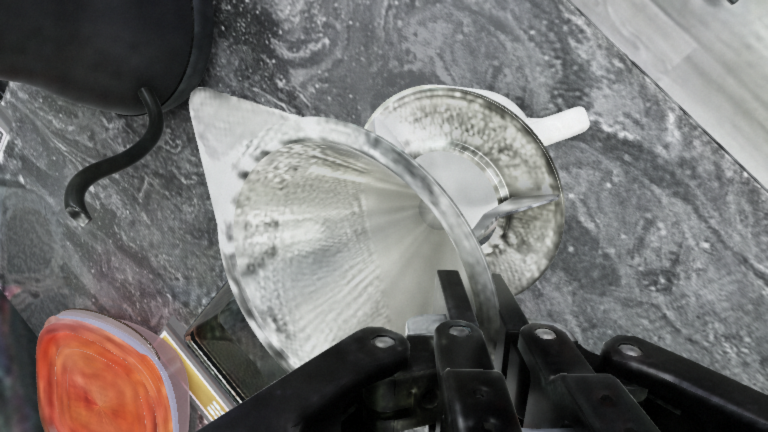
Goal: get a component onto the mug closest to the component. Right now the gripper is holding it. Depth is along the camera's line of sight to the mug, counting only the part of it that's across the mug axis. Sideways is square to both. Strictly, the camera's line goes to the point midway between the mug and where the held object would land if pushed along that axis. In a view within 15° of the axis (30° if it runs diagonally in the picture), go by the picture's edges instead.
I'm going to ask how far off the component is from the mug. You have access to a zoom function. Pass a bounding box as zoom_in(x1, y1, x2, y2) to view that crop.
zoom_in(310, 20, 680, 390)
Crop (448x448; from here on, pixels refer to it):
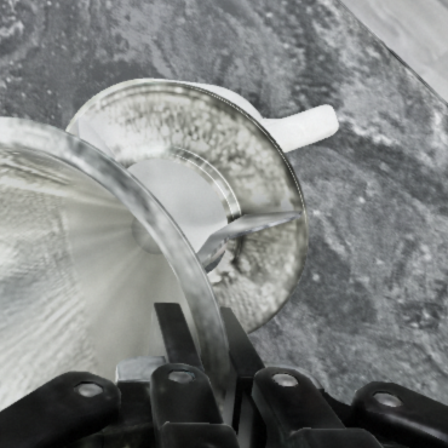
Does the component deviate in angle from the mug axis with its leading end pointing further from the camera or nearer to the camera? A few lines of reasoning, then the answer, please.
If it were straight, the component would be seen about 21° from end-on
It's seen about 32° from end-on
Its tail end leans 32 - 21 = 11° further from the camera, so its leading end points nearer to the camera
So: nearer
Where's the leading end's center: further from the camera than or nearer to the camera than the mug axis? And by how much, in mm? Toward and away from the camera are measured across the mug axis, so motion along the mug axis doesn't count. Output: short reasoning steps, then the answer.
Leading end at [167, 220], mug at [144, 184]
Gap along the axis ≈ 16.3 mm
Pushed straight on, it lands at [180, 211]
Its miss has a component of 17.2 px nearer to the camera
Scale that way ≈ 2.41 px/mm
Offset = 17.2 / 2.41 = 7.1 mm
So: 7.1 mm nearer
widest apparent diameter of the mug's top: 204 px
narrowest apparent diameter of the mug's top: 190 px
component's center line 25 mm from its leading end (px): [136, 245]
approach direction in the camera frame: [0.41, -0.23, 0.88]
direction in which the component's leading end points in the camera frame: [0.52, -0.35, 0.78]
